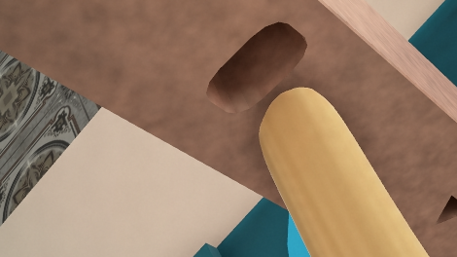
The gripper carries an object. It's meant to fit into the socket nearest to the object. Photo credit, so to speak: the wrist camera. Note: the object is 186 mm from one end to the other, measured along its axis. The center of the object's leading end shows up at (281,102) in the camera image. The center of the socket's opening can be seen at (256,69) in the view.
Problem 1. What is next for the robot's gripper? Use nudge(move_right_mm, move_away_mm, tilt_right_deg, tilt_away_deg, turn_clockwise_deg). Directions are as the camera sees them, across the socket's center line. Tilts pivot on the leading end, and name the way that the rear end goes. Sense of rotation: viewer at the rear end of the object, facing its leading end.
nudge(-0.8, -2.8, -1, 0, 0)
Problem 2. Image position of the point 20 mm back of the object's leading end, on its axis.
(345,218)
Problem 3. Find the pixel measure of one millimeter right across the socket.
8.4
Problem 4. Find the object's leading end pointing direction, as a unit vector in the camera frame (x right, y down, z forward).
[-0.35, -0.68, 0.65]
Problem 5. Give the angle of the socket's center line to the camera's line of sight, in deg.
41°
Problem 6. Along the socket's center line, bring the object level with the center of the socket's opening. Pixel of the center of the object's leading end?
(271,81)
